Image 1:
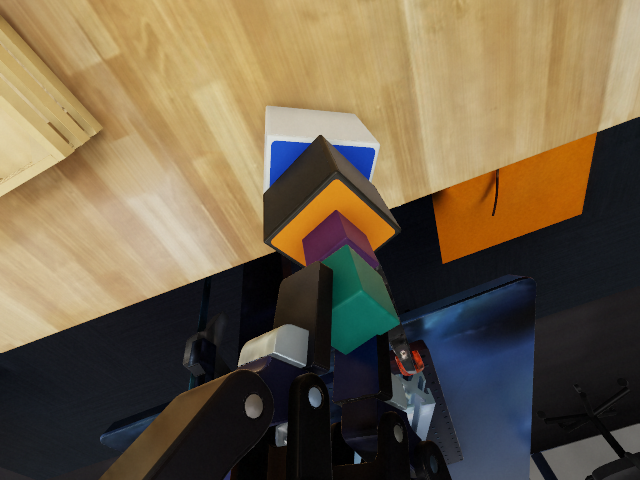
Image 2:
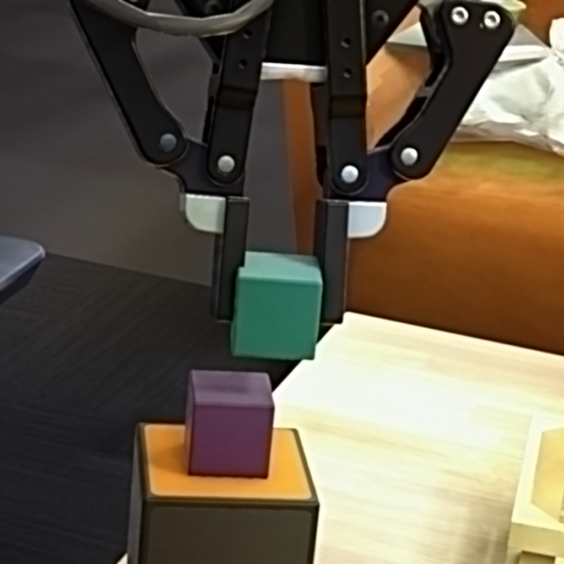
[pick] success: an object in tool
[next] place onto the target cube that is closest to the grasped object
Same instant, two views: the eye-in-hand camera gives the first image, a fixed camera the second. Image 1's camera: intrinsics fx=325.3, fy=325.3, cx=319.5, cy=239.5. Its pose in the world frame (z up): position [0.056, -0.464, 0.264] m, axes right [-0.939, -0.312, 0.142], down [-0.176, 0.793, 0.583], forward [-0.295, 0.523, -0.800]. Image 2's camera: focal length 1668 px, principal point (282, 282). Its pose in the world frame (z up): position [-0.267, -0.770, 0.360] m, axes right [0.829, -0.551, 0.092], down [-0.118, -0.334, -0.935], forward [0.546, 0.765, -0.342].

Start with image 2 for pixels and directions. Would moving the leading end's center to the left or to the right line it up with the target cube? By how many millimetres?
left, 11.1 mm
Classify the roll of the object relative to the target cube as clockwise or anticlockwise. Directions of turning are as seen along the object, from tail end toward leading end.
clockwise
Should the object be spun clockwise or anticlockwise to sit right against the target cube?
anticlockwise
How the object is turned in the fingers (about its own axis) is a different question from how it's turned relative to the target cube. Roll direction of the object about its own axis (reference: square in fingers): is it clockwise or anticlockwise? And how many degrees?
clockwise, 5°
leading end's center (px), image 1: (340, 276)
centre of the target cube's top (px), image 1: (343, 268)
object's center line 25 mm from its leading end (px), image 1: (353, 326)
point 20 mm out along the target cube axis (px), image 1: (353, 299)
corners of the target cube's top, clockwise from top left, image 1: (305, 271), (346, 237), (380, 265), (341, 295)
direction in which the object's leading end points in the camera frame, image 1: [-0.13, -0.60, 0.79]
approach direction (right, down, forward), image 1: [-0.14, -0.58, 0.80]
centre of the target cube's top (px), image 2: (231, 387)
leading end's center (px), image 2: (272, 344)
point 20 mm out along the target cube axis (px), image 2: (237, 327)
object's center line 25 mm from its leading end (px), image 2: (278, 266)
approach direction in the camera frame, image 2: [-0.09, 0.94, 0.34]
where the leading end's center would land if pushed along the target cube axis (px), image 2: (267, 392)
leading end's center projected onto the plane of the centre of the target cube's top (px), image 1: (333, 252)
